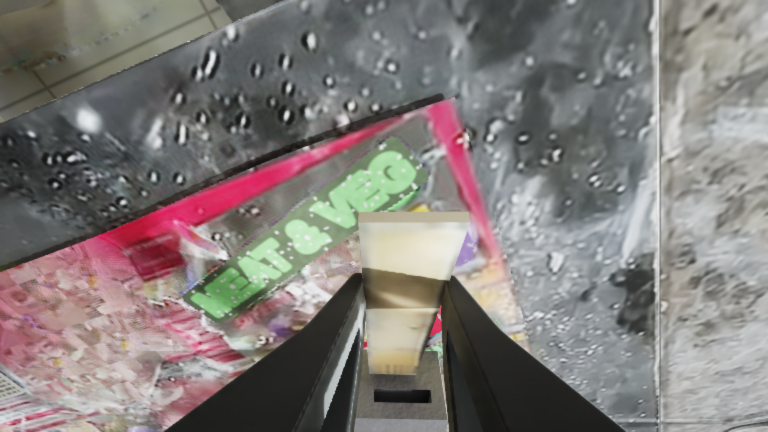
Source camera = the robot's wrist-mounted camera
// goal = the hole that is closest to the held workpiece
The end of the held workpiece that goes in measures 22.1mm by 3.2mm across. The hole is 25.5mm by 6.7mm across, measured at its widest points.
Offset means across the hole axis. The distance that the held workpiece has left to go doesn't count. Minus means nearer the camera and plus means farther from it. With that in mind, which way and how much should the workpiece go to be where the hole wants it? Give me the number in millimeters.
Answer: -11.0 mm

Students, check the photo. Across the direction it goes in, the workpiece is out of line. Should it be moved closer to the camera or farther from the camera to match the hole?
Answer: Closer

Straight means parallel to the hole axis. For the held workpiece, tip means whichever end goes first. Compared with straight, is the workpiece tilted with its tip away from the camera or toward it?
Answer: It's tilted with its tip away from the camera.

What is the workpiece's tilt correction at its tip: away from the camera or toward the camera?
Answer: The tip needs 25° toward the camera.

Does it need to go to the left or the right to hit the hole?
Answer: right

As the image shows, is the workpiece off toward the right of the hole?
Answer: No

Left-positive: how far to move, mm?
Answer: -5.6 mm
